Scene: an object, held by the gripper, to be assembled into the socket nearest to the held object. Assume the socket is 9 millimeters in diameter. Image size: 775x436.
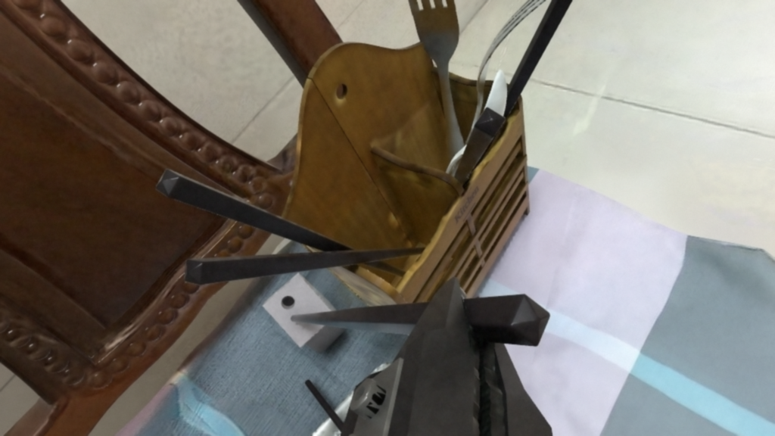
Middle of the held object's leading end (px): (293,318)
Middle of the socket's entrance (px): (288,302)
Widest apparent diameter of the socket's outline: 14 px
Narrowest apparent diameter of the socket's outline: 13 px
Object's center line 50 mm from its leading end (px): (308,318)
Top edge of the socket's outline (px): (288,295)
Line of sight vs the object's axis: 10°
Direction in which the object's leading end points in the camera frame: [-0.37, 0.21, 0.91]
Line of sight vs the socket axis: 6°
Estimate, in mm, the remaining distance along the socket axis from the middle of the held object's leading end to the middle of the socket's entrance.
Unclear from nearly end-on: roughly 0 to 26 mm. A look from the side would help.
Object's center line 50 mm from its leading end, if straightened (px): (293,330)
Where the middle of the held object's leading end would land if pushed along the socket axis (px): (293,317)
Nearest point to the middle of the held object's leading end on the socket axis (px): (287,303)
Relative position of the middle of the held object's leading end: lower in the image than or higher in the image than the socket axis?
Lower
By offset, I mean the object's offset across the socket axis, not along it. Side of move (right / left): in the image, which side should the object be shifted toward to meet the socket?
Left
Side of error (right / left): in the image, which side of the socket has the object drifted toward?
Right
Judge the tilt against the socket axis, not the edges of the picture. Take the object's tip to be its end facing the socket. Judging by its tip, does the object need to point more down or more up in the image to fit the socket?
up
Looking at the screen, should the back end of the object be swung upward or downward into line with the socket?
downward
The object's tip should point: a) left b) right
b
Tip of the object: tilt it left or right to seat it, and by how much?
Right by 10°
